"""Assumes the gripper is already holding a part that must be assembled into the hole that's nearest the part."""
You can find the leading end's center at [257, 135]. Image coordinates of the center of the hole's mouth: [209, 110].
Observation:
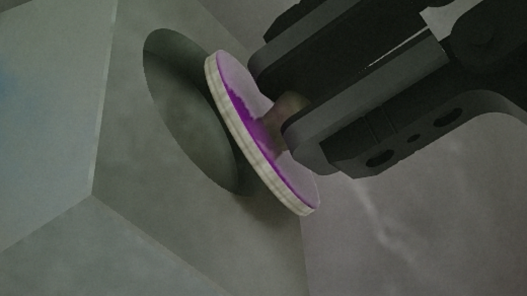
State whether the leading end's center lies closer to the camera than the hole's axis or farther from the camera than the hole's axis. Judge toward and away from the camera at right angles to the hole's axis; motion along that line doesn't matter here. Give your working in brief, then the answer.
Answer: Leading end at [257, 135], hole at [209, 110]
Gap along the axis ≈ 5.1 mm
Pushed straight in, it lands at [239, 146]
Its miss has a component of 7.1 px farther from the camera
Scale that way ≈ 1.78 px/mm
Offset = 7.1 / 1.78 = 4.0 mm
Answer: farther
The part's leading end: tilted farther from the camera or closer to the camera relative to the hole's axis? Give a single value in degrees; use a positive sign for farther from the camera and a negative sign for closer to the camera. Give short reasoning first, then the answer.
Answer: If it were straight, the part would be seen about 68° from end-on
It's seen about 78° from end-on
Its back end leans 78 - 68 = 10° farther from the camera, so its leading end points closer to the camera
Answer: -10
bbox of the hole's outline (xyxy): [142, 29, 267, 196]
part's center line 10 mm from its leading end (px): [293, 112]
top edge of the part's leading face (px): [207, 57]
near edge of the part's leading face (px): [240, 149]
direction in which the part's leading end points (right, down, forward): [-0.83, 0.52, 0.21]
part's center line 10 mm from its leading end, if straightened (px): [292, 114]
